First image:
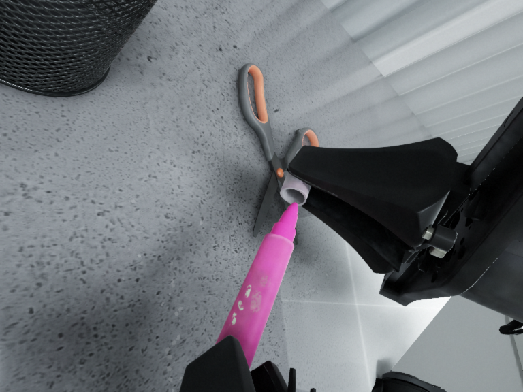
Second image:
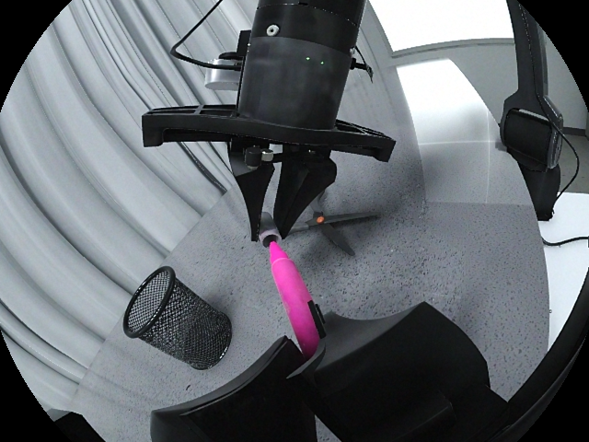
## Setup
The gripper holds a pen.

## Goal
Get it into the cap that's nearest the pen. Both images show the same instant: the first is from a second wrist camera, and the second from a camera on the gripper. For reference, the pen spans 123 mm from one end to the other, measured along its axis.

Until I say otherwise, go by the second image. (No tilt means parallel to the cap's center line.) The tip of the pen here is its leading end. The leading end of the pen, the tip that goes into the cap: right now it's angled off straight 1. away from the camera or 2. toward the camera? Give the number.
2
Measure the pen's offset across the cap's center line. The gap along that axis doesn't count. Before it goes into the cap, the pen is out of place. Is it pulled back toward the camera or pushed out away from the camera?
Pulled back
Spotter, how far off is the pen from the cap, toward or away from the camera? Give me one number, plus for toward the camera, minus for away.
+2.2 mm
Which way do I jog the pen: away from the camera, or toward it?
away
